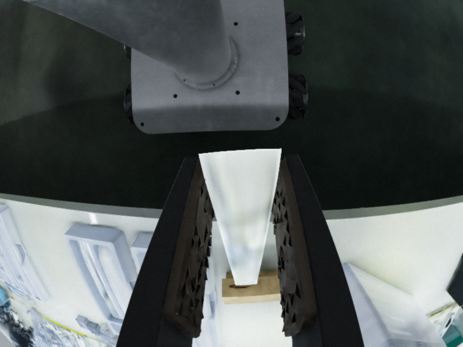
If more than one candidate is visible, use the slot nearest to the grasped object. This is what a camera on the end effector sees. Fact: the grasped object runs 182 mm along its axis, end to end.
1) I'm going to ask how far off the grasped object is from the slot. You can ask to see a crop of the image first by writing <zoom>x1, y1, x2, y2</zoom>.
<zoom>180, 220, 280, 320</zoom>
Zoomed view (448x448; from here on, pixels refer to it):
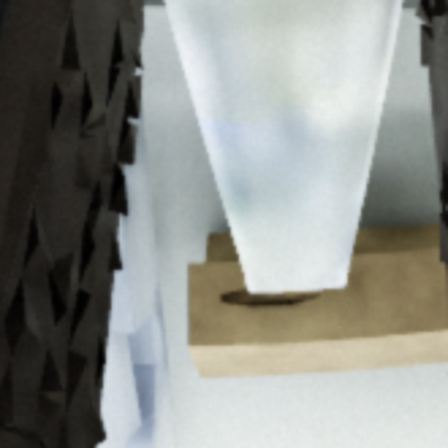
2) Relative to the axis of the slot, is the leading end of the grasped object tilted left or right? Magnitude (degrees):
Right, 1 degree
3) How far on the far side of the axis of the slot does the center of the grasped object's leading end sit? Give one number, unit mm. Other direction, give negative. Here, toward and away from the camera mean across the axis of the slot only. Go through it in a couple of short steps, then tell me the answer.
Leading end at [296, 288], slot at [270, 296]
Gap along the axis ≈ 6.2 mm
Pushed straight in, it lands at [296, 296]
Its miss has a component of 1.5 px to the near side
Scale that way ≈ 4.06 px/mm
Offset = 1.5 / 4.06 = 0.4 mm
So: -0.4
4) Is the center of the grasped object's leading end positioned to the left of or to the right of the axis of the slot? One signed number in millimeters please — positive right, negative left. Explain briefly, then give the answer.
Leading end at [296, 288], slot at [270, 296]
Gap along the axis ≈ 6.2 mm
Pushed straight in, it lands at [296, 296]
Its miss has a component of 26.6 px right
Scale that way ≈ 4.46 px/mm
Offset = 26.6 / 4.46 = 6.0 mm
So: +6.0
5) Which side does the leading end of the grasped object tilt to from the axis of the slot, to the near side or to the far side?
Far side
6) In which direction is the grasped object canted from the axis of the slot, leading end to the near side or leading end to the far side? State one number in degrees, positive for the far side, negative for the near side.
+7
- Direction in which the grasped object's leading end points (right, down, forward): [0.07, 0.63, 0.77]
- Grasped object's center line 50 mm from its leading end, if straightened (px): [296, 208]
